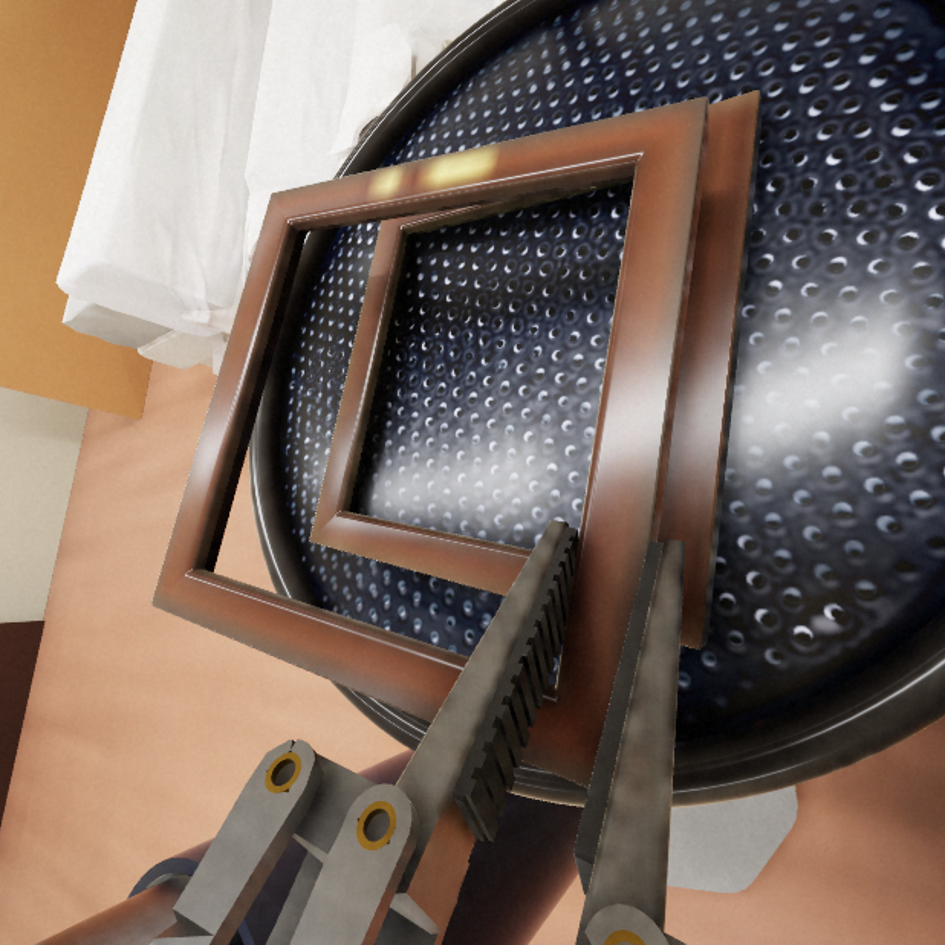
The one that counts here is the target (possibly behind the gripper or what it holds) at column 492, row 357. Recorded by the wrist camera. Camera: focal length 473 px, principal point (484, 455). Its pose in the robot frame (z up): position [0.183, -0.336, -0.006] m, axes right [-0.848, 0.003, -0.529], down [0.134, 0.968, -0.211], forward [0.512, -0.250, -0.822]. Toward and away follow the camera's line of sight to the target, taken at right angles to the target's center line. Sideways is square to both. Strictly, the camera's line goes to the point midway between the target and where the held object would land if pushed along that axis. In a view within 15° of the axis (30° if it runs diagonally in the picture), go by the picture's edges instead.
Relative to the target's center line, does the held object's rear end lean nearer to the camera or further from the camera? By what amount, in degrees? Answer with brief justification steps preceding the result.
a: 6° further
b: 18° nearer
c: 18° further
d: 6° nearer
Leading end at (408, 405)
10 mm back along its center line: (392, 396)
If it were straight, that would be at (389, 396)
The difference has a component of 2.1 px nearer to the camera
At about 2.06 px/mm, that's 2.1 / 2.06 = 1.0 mm
Its rear end leans asin(1.0 / 10) = 6° that way, so its leading end points further from the camera
=> d
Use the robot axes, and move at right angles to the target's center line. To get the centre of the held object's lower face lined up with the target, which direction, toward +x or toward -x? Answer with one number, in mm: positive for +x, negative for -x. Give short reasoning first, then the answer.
Move toward the bottom of the picture ≈ -31.9 mm, along [0.60, 0.80, 0.00]
Move further from the camera ≈ 3.9 mm, along [0.80, -0.60, 0.00]
x: -31.9 × 0.6 + 3.9 × 0.8 = -16.0 mm
=> -16.0
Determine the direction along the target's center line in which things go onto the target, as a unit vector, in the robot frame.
[0.00, 0.00, -1.00]
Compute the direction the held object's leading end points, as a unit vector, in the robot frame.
[0.12, 0.00, -0.99]
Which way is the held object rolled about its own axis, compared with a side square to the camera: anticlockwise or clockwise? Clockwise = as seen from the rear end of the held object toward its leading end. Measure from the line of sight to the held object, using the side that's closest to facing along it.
anticlockwise
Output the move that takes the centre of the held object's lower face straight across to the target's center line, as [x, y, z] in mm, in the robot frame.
[-15.9, -28.0, 0.0]
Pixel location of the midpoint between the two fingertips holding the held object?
(612, 567)
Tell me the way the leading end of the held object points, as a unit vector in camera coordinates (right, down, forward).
[0.42, 0.23, 0.88]
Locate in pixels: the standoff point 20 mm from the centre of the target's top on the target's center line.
(464, 336)
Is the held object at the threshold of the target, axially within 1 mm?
no
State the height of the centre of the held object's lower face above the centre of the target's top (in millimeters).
31.7 mm
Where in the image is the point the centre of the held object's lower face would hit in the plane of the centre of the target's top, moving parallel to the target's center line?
(459, 428)
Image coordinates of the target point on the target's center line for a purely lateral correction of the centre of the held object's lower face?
(446, 322)
